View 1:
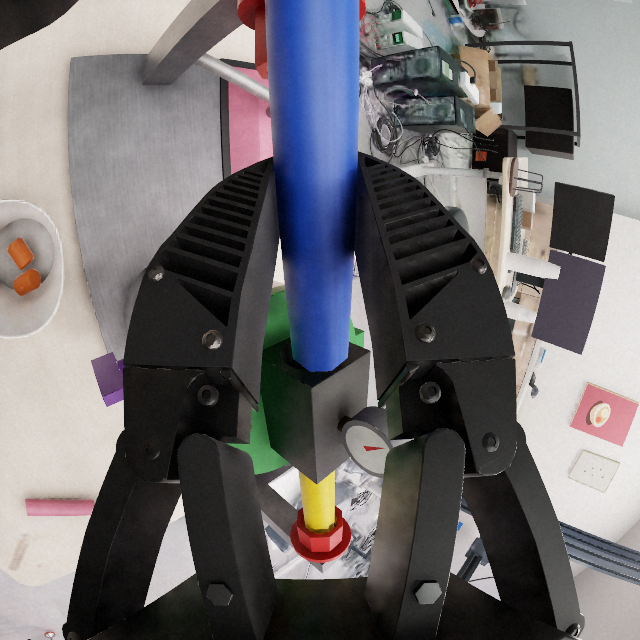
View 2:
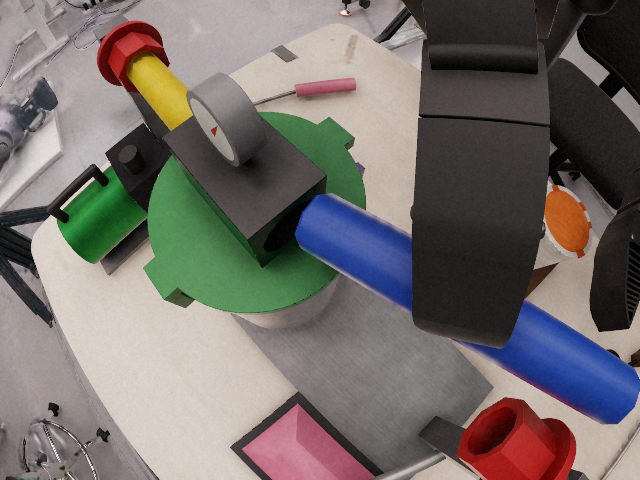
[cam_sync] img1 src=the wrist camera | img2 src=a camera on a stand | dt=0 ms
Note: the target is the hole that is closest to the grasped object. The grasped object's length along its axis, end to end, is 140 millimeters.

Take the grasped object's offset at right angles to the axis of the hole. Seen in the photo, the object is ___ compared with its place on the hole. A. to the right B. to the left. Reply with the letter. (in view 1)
A

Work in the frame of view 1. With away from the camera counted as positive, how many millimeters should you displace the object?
12 mm

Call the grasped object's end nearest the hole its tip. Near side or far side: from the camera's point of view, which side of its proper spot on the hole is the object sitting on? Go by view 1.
Near side

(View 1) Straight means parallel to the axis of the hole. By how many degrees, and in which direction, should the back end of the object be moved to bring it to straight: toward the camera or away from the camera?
16°, away from the camera

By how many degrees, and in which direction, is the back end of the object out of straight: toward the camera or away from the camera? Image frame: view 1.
16°, toward the camera

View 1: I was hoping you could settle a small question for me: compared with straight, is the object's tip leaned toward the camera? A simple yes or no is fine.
No
